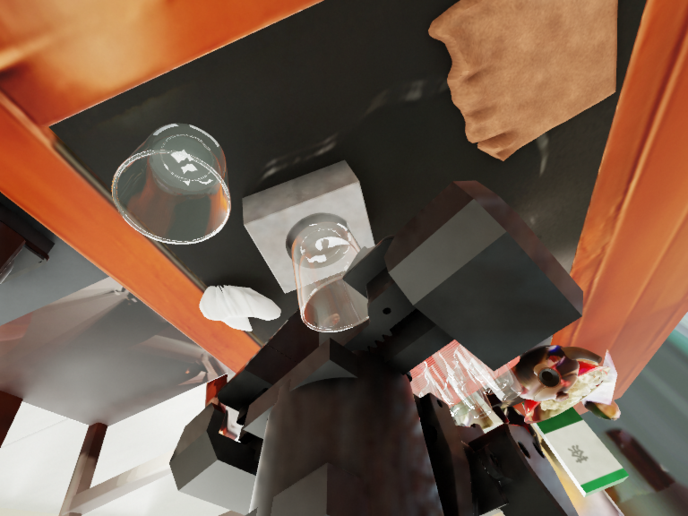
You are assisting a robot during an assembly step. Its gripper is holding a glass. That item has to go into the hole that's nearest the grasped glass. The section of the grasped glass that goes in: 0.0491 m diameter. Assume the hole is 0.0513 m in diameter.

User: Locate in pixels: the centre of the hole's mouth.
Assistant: (319, 242)

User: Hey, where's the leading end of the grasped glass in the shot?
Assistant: (321, 245)

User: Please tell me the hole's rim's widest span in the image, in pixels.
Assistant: 68 px

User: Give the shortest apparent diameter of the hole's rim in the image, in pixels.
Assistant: 54 px

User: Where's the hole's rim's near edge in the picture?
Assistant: (309, 214)

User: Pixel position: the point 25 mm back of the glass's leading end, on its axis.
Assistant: (330, 268)

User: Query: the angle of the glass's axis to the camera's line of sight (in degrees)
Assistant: 44°

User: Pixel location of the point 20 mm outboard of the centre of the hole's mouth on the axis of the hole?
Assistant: (325, 258)

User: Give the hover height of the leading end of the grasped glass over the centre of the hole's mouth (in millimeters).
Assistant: 4.2 mm

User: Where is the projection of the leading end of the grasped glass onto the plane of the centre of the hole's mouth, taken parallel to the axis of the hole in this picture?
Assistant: (319, 241)

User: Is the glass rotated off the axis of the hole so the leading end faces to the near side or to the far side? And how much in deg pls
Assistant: Near side, 5°

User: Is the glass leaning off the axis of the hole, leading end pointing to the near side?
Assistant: Yes

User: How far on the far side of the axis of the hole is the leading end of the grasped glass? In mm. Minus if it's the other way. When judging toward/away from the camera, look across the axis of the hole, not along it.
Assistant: -0.4
